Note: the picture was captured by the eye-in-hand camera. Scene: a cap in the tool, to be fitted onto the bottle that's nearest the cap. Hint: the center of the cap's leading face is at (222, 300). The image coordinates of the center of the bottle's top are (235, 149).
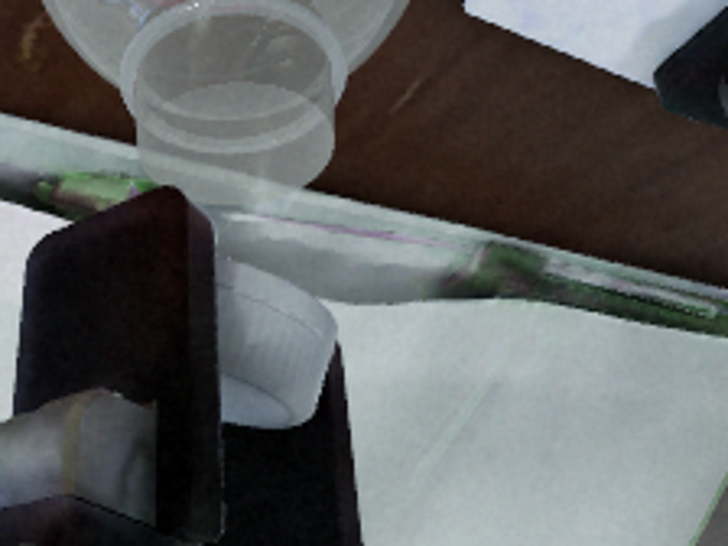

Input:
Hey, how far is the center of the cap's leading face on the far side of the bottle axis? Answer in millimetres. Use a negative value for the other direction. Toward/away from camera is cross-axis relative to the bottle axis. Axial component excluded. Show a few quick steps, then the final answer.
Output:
Leading end at (222, 300), bottle at (235, 149)
Gap along the axis ≈ 17.4 mm
Pushed straight on, it lands at (218, 184)
Its miss has a component of 34.8 px further from the camera
Scale that way ≈ 4.76 px/mm
Offset = 34.8 / 4.76 = 7.3 mm
Answer: 7.3

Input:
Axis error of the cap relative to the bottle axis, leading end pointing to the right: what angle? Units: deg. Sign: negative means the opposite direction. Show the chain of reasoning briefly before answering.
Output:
Leading end at (222, 300)
10 mm back along its center line: (199, 376)
If it were straight, that would be at (224, 374)
The difference has a component of 25.7 px to the left
At about 8.53 px/mm, that's 25.7 / 8.53 = 3.0 mm
Its rear end leans asin(3.0 / 10) = 17° that way, so its leading end points to the right
Answer: 17

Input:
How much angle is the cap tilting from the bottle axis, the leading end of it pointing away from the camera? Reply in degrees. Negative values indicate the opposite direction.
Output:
-9

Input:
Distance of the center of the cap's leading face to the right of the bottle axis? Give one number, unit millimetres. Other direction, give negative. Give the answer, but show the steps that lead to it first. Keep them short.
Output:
Leading end at (222, 300), bottle at (235, 149)
Gap along the axis ≈ 17.4 mm
Pushed straight on, it lands at (218, 184)
Its miss has a component of 17.6 px to the left
Scale that way ≈ 7.82 px/mm
Offset = 17.6 / 7.82 = 2.3 mm
Answer: -2.3

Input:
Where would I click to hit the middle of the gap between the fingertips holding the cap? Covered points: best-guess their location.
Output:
(196, 285)

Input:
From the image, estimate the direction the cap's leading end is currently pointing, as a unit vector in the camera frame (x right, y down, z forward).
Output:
[0.30, -0.89, 0.34]

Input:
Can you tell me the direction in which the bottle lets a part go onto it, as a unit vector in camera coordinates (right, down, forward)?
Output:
[0.01, -0.85, 0.53]
